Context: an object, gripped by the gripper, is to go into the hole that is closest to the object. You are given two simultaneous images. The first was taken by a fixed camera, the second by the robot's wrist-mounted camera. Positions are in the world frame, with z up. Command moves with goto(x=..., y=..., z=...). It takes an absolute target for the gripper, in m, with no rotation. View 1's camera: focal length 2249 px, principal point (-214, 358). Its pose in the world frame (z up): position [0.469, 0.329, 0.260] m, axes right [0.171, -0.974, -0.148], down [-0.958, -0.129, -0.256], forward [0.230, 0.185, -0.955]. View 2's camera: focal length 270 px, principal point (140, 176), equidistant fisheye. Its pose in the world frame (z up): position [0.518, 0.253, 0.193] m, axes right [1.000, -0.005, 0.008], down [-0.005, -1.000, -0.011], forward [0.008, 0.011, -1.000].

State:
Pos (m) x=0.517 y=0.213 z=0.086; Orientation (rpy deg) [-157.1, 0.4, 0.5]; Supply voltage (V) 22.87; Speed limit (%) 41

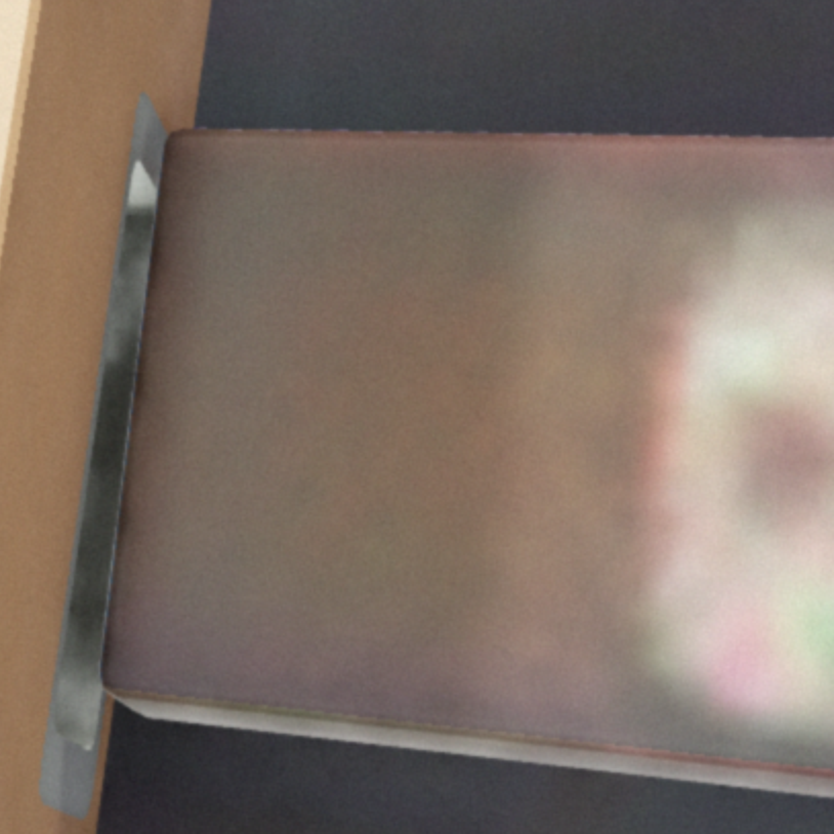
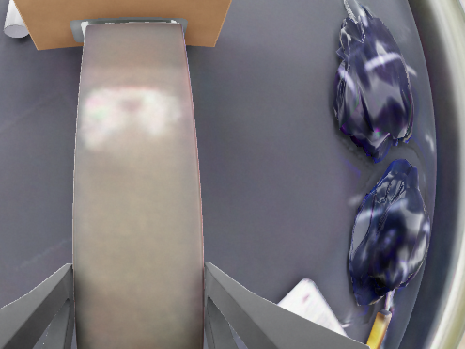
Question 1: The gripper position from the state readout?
x=0.517 y=0.213 z=0.086
